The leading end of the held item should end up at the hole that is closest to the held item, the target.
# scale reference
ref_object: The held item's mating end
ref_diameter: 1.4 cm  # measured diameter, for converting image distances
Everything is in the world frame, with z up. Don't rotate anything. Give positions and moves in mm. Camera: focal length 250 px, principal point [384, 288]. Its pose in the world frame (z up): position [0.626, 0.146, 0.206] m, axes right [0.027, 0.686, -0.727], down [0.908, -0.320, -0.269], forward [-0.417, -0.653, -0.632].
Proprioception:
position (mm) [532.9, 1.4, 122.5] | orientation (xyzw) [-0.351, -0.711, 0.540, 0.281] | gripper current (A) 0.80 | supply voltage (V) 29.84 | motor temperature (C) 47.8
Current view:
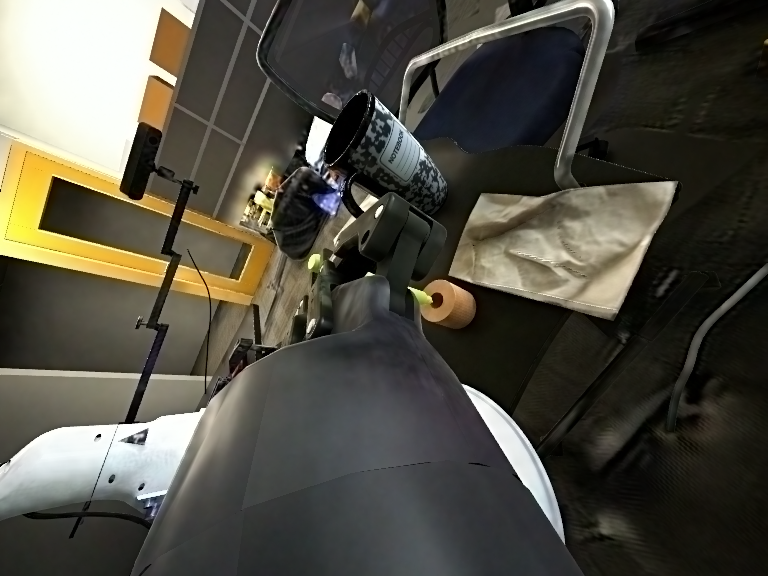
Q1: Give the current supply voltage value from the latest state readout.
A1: 29.84 V
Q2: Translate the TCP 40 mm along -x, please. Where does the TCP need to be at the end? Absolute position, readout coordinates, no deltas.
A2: [492.9, 1.4, 122.5]
